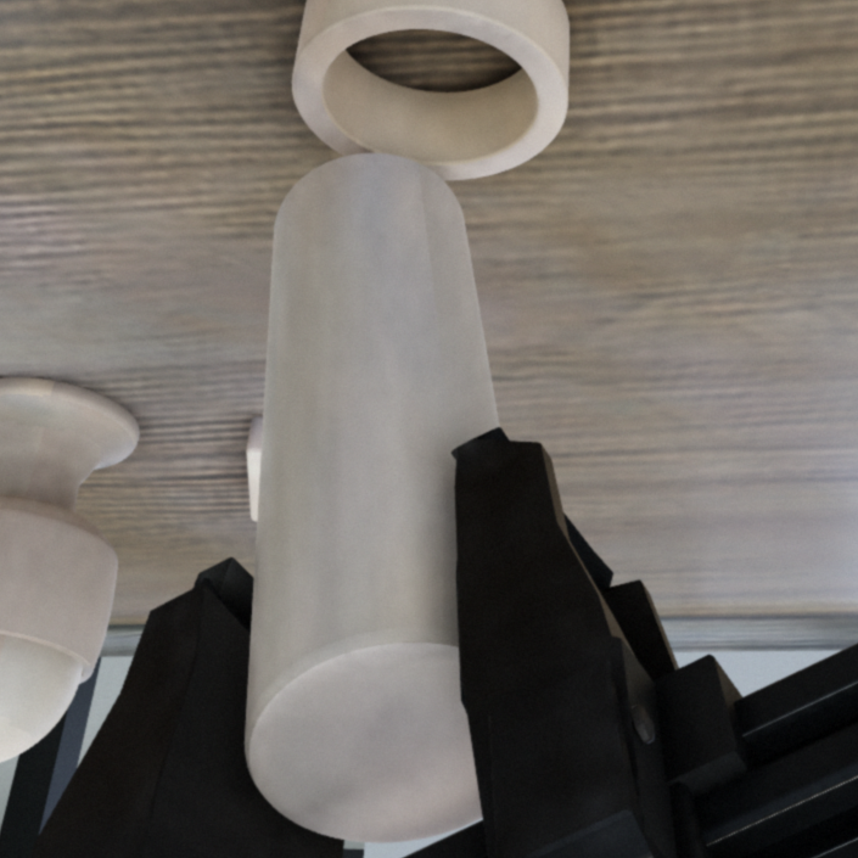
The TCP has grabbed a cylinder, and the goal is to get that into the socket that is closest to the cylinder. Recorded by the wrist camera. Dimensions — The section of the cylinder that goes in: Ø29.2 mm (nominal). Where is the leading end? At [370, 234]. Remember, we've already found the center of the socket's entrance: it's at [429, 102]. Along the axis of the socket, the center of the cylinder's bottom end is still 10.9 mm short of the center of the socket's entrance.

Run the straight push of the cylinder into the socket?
No. Swing the cylinder's rear end 6 deg left and 25 deg away from the camera, pivoting on its leading end. Move the cylinder 6.6 mm right and 20.2 mm towards the camera. Then push it straight in.

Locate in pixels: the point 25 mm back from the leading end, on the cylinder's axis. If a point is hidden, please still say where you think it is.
[375, 333]

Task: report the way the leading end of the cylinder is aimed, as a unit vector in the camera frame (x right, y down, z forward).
[-0.12, -0.46, 0.88]

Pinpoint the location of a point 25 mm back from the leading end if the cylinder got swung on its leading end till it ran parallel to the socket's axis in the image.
[351, 382]

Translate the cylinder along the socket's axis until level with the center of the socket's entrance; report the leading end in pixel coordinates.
[377, 176]

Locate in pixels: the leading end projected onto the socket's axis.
[423, 163]
